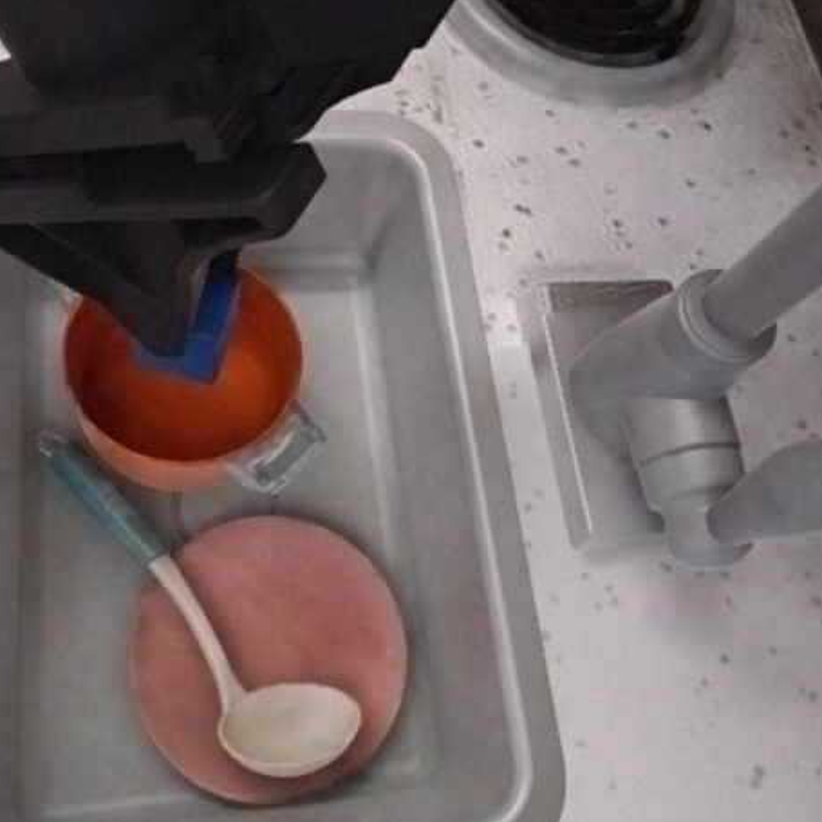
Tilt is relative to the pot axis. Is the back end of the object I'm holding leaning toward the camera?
No.
